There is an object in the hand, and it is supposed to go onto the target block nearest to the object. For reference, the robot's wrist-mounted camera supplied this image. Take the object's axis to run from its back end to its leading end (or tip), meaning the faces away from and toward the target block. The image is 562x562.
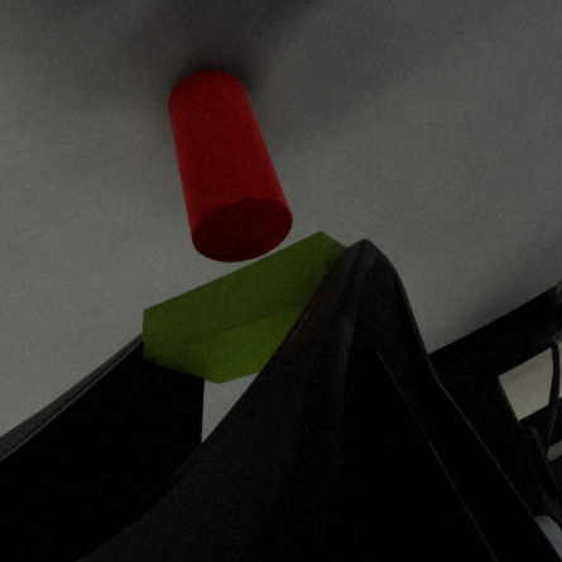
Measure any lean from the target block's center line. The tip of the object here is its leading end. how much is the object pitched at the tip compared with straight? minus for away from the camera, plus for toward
+4°
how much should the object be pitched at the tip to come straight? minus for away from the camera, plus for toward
-4°
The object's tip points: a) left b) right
b
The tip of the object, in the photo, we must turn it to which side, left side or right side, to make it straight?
left
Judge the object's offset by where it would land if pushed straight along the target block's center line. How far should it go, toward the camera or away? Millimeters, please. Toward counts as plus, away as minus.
+2.0 mm
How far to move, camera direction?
2.0 mm toward the camera.
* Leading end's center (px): [260, 294]
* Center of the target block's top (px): [243, 233]
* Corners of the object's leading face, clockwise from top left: [142, 309], [320, 229], [387, 271], [217, 338]
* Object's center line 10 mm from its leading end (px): [263, 335]
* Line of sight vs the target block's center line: 53°
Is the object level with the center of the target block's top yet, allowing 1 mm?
No
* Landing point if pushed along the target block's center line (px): [244, 237]
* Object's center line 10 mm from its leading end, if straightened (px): [271, 332]
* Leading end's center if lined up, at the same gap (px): [259, 290]
